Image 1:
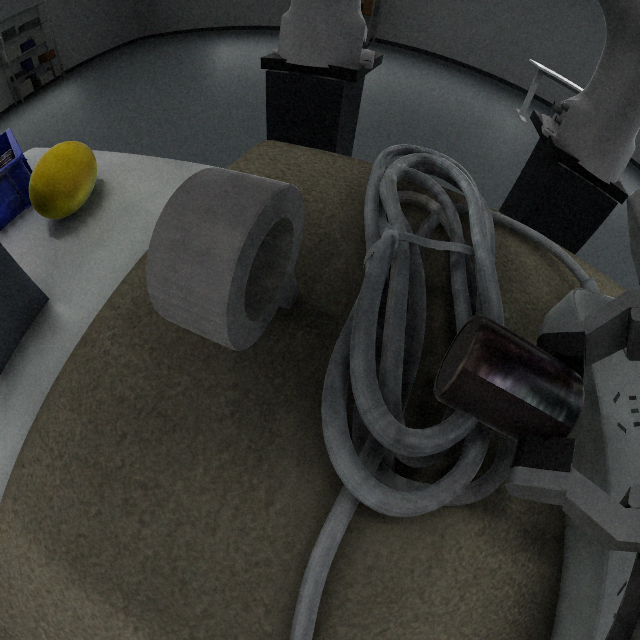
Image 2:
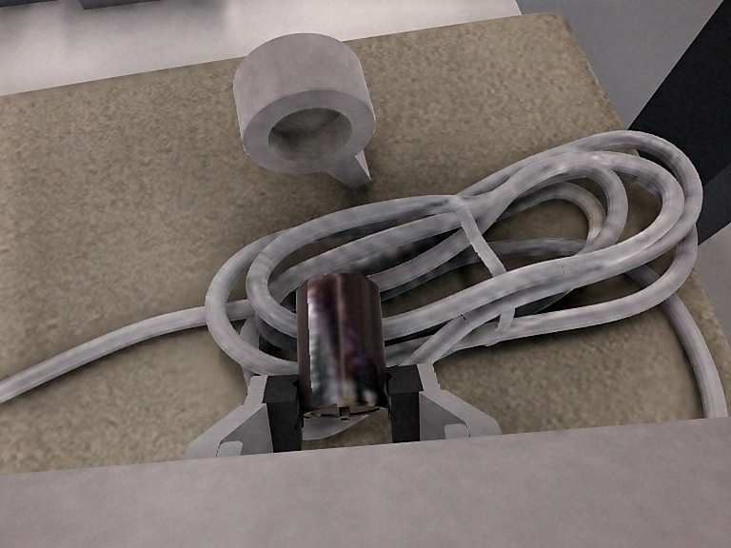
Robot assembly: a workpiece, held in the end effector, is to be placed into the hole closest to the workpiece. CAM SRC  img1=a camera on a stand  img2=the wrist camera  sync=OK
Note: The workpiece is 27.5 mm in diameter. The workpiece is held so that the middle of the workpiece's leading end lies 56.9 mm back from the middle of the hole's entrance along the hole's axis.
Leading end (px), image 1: x=455, y=354
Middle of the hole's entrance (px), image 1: x=271, y=270
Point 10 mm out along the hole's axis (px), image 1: x=304, y=281
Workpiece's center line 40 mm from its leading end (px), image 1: x=555, y=410
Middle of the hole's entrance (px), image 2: x=310, y=136
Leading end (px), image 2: x=337, y=286
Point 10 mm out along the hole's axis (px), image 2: x=315, y=159
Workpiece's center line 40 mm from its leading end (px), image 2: x=344, y=409
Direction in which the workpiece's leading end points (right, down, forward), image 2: [-0.07, -0.93, 0.37]
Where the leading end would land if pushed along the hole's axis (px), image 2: x=307, y=145
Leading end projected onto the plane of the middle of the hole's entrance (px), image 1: x=269, y=285
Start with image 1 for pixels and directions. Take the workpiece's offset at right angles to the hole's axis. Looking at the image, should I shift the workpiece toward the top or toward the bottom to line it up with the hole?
Shift it toward the top of the image.
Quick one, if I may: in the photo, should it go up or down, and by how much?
Up, 4 mm
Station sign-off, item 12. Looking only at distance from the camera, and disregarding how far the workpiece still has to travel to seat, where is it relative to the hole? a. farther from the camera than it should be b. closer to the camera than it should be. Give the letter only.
a
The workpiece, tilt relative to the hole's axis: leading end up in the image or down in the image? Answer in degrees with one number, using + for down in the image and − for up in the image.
-6.8
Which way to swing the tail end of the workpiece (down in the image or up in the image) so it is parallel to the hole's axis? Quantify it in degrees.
Up, 6.8 degrees
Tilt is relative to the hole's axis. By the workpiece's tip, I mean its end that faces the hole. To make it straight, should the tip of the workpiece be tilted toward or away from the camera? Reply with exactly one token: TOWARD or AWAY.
TOWARD
